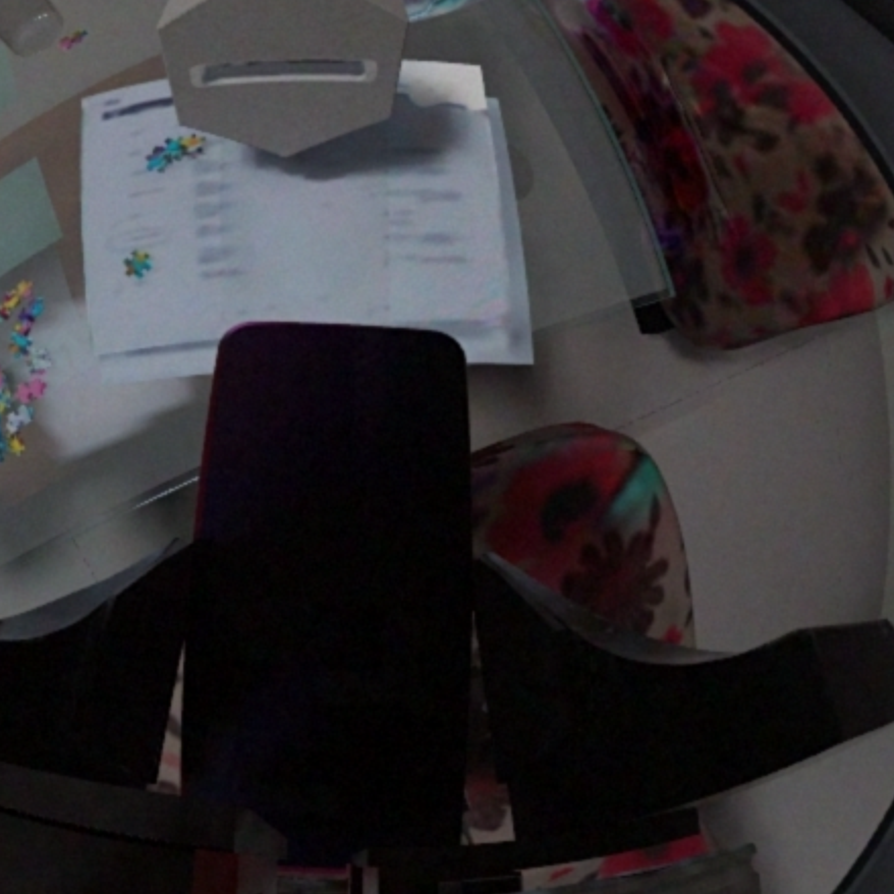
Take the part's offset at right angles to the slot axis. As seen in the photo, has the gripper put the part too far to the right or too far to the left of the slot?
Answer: It has put it too far to the right.
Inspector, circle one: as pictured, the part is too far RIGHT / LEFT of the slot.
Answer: Right
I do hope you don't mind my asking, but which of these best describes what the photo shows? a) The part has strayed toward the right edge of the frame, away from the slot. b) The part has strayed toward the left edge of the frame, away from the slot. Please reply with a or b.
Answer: a
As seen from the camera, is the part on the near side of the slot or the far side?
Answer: near
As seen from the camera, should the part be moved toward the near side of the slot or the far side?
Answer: far
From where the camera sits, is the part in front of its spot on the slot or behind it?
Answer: in front
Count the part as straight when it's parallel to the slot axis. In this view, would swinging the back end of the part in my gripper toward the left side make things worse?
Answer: Yes
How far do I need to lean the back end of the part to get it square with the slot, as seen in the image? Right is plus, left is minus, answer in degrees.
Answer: 5°
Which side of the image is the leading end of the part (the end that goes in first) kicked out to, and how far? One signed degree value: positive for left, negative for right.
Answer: -5°
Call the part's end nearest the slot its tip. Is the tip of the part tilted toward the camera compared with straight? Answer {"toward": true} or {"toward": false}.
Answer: {"toward": false}
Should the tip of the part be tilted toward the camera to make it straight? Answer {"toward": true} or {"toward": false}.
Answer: {"toward": true}
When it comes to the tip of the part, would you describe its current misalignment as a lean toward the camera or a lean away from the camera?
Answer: Away
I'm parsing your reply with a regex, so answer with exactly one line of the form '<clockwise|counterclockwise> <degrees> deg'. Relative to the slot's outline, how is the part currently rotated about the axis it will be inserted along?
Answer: counterclockwise 2 deg
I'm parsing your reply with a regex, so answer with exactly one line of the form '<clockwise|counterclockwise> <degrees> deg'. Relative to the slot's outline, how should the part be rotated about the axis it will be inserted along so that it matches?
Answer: clockwise 2 deg
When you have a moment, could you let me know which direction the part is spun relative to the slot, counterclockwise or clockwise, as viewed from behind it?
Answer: Counterclockwise
